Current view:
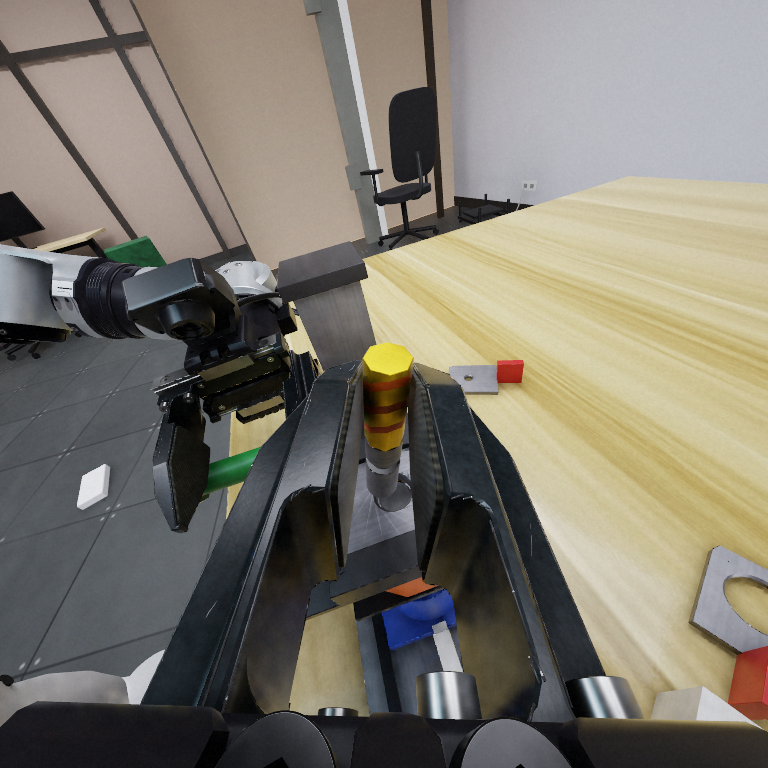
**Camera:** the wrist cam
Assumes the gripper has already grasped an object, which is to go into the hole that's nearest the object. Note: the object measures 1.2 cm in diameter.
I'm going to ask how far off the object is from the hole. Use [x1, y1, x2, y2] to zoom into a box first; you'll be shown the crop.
[310, 400, 470, 560]
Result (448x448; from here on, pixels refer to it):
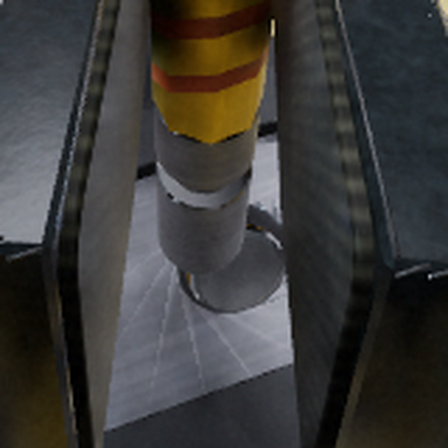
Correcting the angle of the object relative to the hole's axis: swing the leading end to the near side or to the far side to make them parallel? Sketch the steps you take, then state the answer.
Leading end at [200, 241]
30 mm back along its center line: [206, 120]
If it were straight, that would be at [147, 110]
The difference has a component of 26.8 px to the near side
At about 6.68 px/mm, that's 26.8 / 6.68 = 4.0 mm
Its tail end leans asin(4.0 / 30) = 8° that way, so its leading end points to the far side
Answer: Near side
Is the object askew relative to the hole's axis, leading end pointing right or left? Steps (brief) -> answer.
Leading end at [200, 241]
30 mm back along its center line: [206, 120]
If it were straight, that would be at [147, 110]
The difference has a component of 51.0 px right
At about 8.63 px/mm, that's 51.0 / 8.63 = 5.9 mm
Its tail end leans asin(5.9 / 30) = 11° that way, so its leading end points left
Answer: Left
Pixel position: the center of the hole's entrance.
[231, 255]
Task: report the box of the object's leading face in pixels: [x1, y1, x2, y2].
[161, 205, 239, 279]
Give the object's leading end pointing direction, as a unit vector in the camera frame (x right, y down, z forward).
[-0.03, 0.71, 0.71]
